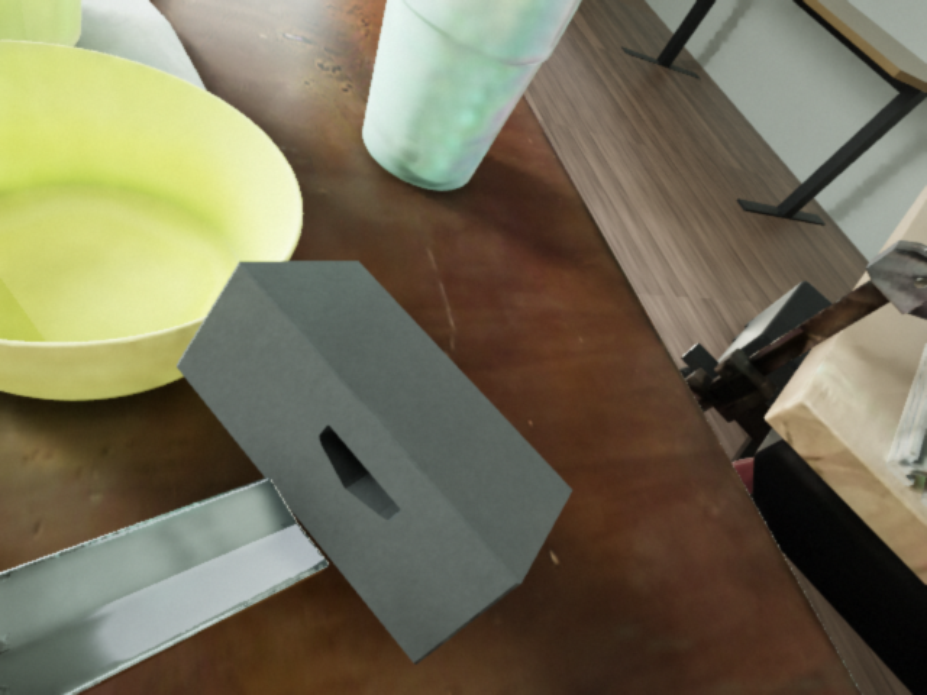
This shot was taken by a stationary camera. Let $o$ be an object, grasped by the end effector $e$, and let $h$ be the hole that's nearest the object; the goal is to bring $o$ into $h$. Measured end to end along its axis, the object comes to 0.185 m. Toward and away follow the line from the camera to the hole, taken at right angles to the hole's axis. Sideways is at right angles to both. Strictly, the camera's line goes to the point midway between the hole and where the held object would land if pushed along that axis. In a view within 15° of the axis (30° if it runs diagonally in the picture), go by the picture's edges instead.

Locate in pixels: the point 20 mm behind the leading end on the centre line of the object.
(200, 565)
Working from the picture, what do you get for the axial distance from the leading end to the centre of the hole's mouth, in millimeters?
14.7
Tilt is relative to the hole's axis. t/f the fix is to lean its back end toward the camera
false
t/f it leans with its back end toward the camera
true
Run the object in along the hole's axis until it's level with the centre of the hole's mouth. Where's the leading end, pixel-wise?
(349, 489)
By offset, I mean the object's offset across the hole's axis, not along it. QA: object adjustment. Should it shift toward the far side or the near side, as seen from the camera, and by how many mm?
Near side, 2.5 mm
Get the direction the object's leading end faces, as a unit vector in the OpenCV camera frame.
[0.35, 0.03, 0.94]
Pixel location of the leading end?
(297, 523)
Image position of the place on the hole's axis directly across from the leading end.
(302, 510)
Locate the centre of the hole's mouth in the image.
(354, 477)
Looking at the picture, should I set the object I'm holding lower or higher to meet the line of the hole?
higher
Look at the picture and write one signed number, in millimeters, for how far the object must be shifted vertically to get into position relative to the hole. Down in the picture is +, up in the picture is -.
-1.3 mm
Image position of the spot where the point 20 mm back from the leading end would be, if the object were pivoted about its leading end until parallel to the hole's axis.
(195, 589)
